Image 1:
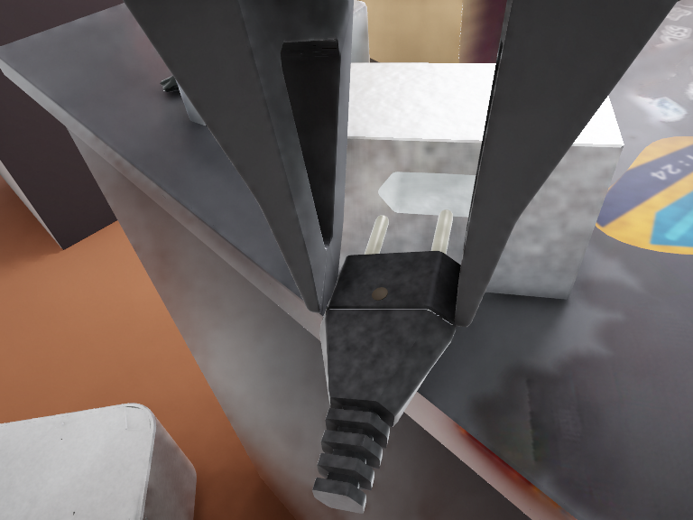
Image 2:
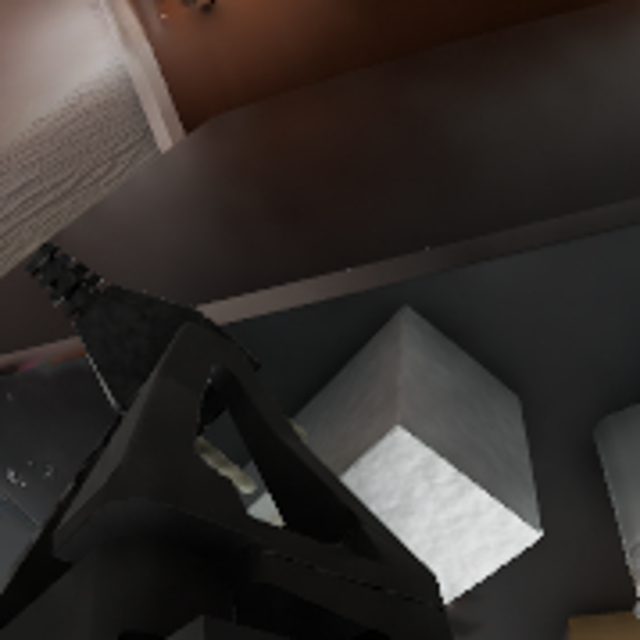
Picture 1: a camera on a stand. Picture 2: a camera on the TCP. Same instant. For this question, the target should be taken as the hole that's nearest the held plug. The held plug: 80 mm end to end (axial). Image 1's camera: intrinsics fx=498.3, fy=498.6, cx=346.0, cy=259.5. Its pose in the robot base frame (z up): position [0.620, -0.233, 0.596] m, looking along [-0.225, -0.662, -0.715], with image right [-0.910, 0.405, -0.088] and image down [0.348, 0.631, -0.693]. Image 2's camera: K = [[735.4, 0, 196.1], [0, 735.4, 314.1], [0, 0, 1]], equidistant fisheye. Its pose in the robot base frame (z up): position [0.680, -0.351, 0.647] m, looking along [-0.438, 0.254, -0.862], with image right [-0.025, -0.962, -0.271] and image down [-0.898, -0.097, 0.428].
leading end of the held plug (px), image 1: [414, 214]
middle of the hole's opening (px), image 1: [438, 195]
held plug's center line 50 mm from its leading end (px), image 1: [374, 363]
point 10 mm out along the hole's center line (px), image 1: [436, 218]
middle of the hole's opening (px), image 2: [272, 500]
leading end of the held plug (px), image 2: [279, 466]
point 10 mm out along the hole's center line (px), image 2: [241, 478]
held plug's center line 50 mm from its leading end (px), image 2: [129, 337]
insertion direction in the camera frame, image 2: [0.80, 0.60, 0.05]
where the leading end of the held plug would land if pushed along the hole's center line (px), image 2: [290, 475]
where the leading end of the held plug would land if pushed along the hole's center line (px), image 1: [415, 206]
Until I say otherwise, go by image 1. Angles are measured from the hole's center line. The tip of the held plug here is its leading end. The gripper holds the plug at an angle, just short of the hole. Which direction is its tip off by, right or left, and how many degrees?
Right, 4 degrees
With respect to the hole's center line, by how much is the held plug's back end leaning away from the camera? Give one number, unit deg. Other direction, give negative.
2
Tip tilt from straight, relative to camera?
2° toward the camera.
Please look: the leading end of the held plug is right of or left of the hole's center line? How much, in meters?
left, 0.0061 m
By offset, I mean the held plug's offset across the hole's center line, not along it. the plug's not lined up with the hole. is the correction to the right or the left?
to the right
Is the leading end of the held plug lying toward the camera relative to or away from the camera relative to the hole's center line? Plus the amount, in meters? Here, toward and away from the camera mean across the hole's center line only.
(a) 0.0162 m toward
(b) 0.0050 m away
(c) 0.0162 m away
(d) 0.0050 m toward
b
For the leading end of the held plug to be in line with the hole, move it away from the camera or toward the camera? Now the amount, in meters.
toward, 0.0050 m
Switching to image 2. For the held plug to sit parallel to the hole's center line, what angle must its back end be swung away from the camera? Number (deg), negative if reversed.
1
